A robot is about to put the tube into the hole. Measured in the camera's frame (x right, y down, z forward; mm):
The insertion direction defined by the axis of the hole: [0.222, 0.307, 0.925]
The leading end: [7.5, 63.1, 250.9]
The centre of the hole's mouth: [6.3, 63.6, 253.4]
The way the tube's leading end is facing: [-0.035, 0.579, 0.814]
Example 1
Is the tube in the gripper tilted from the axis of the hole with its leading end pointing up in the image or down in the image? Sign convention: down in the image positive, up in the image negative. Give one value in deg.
+17
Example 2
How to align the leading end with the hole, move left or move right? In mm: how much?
left, 2 mm
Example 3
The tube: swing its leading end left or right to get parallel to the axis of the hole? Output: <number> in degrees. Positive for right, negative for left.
+14
